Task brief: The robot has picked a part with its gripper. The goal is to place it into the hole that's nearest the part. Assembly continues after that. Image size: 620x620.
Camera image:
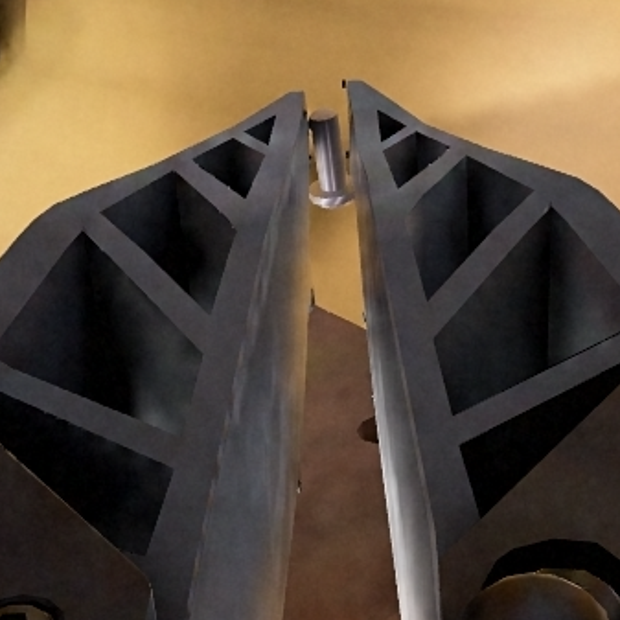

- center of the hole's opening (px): (385, 428)
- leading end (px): (336, 202)
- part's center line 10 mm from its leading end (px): (322, 109)
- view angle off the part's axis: 64°
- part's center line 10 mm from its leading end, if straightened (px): (323, 105)
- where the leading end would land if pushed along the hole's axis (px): (371, 450)
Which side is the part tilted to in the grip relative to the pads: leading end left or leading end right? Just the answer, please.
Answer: right
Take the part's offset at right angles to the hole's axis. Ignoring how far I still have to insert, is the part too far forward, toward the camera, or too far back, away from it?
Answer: It's too far forward.
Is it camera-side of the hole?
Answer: Yes.
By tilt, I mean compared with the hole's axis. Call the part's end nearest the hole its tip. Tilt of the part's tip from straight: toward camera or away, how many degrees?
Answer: Away, 6°
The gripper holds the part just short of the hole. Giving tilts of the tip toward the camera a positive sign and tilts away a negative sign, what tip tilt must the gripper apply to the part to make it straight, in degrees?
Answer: +6°
